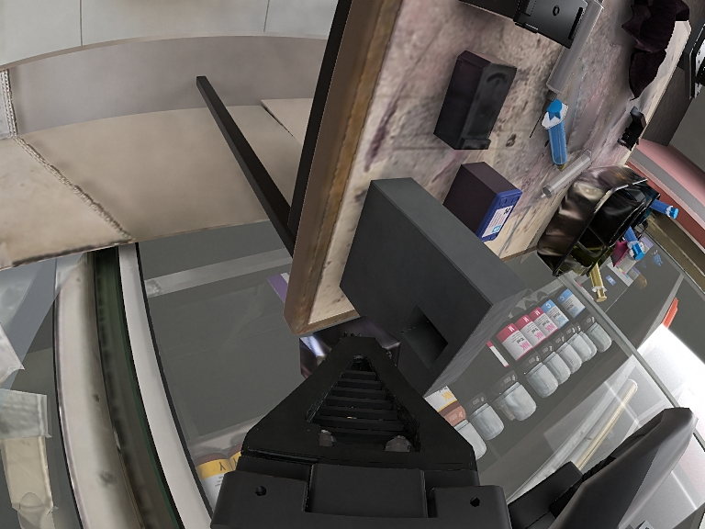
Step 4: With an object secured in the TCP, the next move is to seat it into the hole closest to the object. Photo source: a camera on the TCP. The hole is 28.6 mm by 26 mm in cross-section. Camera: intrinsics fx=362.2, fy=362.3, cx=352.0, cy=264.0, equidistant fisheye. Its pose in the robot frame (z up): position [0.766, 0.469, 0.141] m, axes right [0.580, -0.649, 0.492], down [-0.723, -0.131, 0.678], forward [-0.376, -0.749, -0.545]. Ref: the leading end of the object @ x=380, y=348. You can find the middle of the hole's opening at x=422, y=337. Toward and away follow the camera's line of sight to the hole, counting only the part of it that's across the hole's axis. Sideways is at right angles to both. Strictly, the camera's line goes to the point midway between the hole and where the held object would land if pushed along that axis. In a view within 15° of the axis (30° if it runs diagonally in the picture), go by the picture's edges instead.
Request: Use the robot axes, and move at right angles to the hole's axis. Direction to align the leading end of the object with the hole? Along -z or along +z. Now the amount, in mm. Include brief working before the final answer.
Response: Move toward the bottom of the picture ≈ 3.4 mm, along [-0.35, -0.16, 0.92]
Move to the far side ≈ 3.3 mm, along [-0.83, -0.39, -0.38]
z: 3.4 × 0.92 + 3.3 × -0.38 = 1.9 mm
Answer: +z, 1.9 mm

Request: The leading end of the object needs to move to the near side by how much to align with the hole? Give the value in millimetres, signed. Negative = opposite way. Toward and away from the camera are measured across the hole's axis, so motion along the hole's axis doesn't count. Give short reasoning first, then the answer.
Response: Leading end at x=380, y=348, hole at x=422, y=337
Gap along the axis ≈ 29.7 mm
Pushed straight in, it lands at x=424, y=330
Its miss has a component of 3.8 px to the near side
Scale that way ≈ 1.14 px/mm
Offset = 3.8 / 1.14 = 3.3 mm
Answer: -3.3

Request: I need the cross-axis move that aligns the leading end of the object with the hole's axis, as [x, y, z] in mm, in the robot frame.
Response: [-4.0, -1.9, 1.9]

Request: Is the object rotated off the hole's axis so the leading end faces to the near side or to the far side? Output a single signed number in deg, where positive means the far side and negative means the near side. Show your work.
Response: If it were straight, the object would be seen about 59° from end-on
It's seen about 57° from end-on
Its back end leans 59 - 57 = 2° to the near side, so its leading end points to the far side
Answer: 2

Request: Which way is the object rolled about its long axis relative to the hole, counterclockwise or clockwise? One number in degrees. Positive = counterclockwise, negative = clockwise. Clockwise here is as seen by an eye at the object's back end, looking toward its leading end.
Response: 21

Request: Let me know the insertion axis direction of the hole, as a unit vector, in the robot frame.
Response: [0.43, -0.90, 0.00]

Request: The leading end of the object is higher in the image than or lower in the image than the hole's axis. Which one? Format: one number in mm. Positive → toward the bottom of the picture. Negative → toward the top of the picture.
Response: -3.4

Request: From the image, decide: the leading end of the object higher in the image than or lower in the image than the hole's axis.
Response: Higher

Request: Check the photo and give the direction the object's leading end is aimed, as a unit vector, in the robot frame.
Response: [0.41, -0.91, -0.02]
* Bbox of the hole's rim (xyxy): [400, 303, 448, 370]
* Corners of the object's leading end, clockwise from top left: x=365, y=314, x=401, y=341, x=396, y=381, x=362, y=353
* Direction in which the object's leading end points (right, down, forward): [0.82, -0.19, 0.54]
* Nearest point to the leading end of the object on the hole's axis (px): x=379, y=355
